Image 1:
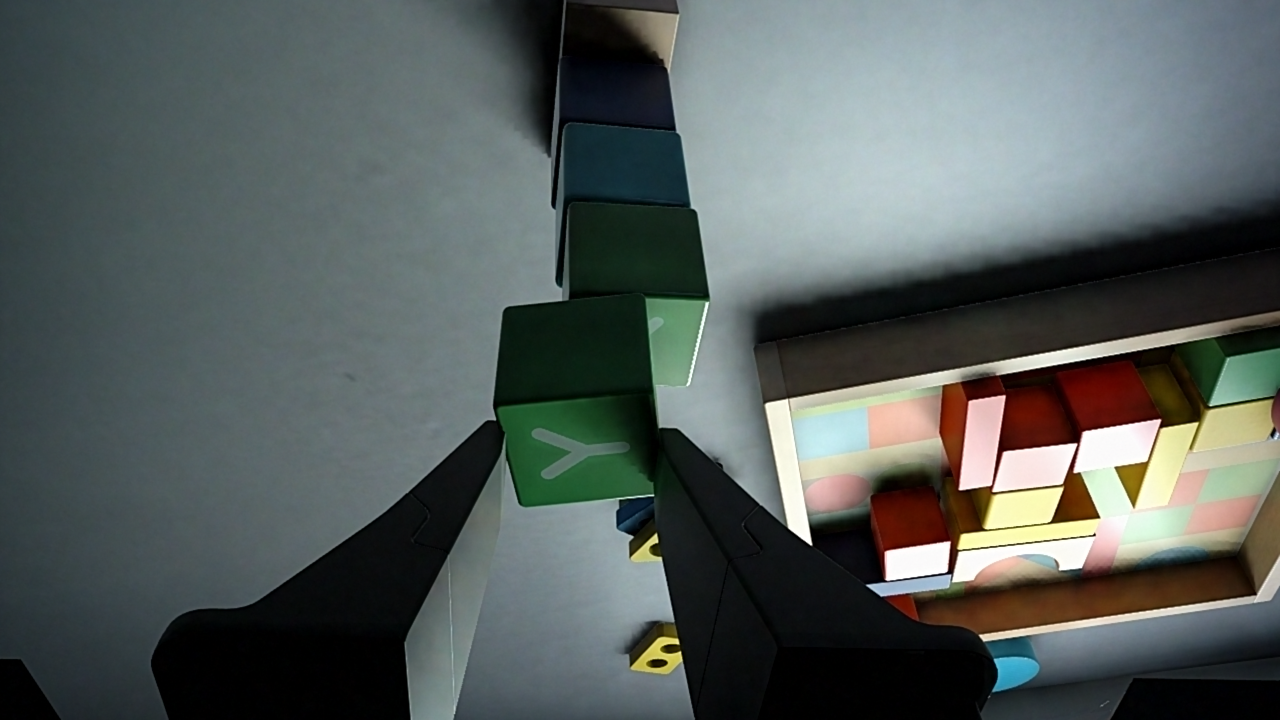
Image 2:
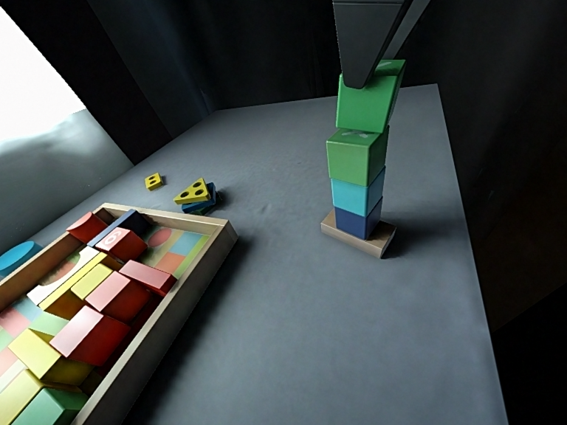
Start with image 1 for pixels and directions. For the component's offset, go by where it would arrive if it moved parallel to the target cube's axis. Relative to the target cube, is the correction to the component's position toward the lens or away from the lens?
Away from the lens
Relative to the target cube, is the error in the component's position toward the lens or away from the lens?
Toward the lens
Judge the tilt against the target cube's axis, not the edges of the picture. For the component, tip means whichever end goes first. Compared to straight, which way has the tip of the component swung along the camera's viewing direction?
Away from the camera
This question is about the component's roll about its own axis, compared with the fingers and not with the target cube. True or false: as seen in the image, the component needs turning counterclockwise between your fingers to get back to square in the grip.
False
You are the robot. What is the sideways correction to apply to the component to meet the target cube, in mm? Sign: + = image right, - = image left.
+10.9 mm
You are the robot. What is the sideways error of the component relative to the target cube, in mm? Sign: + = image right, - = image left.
-10.9 mm
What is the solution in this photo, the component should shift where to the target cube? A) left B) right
B
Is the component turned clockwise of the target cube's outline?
No.
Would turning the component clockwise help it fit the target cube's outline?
Yes.
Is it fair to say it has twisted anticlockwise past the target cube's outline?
Yes
